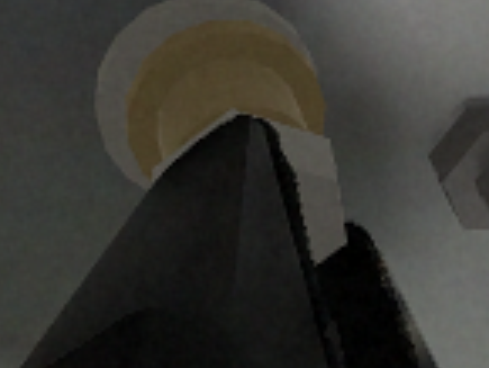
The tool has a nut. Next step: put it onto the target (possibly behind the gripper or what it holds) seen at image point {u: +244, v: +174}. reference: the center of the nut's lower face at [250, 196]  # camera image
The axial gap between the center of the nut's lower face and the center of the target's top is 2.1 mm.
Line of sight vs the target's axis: 32 deg
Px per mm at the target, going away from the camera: 13.1
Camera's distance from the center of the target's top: 8.5 cm
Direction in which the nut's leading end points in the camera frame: [-0.08, -0.57, 0.82]
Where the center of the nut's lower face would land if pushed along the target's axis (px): [245, 179]
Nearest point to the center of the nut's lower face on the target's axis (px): [250, 190]
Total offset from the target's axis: 0 mm
